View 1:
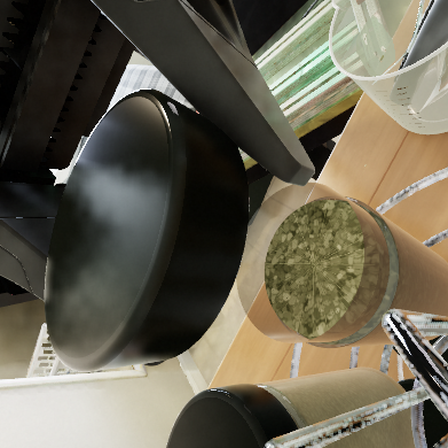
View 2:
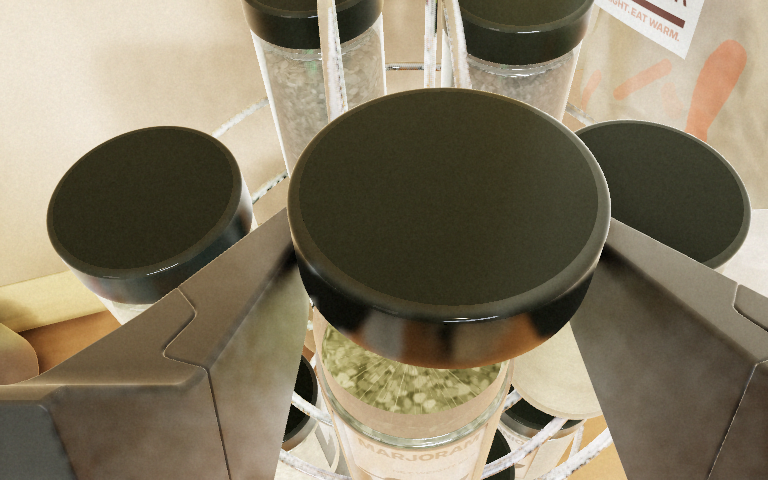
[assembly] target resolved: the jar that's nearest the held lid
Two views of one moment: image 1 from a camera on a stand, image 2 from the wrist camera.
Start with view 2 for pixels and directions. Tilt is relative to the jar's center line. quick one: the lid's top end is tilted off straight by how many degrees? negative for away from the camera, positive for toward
-5°

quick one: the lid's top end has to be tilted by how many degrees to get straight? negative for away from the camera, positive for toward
+5°

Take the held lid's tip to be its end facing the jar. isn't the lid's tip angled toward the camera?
yes

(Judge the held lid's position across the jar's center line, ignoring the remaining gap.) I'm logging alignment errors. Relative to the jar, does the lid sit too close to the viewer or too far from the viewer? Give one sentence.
It sits too close to the viewer.

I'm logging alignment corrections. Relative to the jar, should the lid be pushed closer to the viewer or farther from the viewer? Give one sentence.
It should be pushed farther from the viewer.

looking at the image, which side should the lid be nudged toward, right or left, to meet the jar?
left
